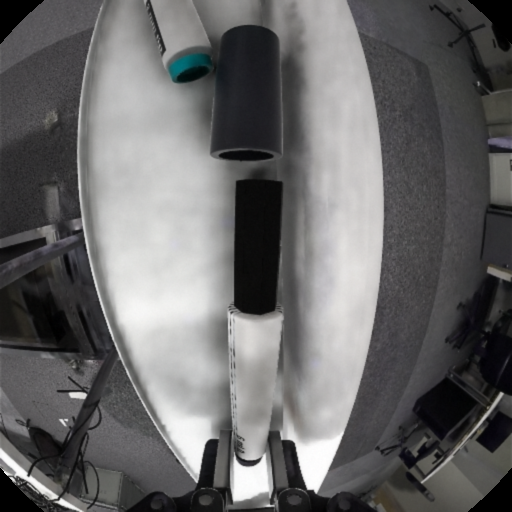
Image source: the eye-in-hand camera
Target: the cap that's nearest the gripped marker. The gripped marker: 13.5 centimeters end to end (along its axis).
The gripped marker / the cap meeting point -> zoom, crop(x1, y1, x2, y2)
crop(140, 140, 360, 360)
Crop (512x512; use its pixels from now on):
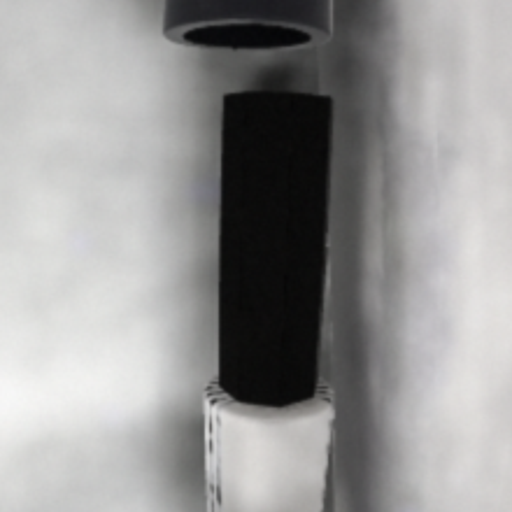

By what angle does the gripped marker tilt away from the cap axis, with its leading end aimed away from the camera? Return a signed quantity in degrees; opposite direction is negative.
0

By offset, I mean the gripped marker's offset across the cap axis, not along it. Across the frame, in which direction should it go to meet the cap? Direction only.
left

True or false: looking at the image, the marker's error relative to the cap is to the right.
True

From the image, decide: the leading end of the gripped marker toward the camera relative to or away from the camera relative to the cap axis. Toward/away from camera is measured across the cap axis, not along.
away

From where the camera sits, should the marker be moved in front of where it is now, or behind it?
in front
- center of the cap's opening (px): (247, 34)
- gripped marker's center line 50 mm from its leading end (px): (266, 458)
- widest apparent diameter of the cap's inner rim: 130 px
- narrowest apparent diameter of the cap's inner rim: 25 px
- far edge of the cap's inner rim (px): (248, 45)
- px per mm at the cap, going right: 8.5
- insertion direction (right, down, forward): [0.02, -0.97, -0.24]
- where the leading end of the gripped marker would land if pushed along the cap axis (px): (280, 38)
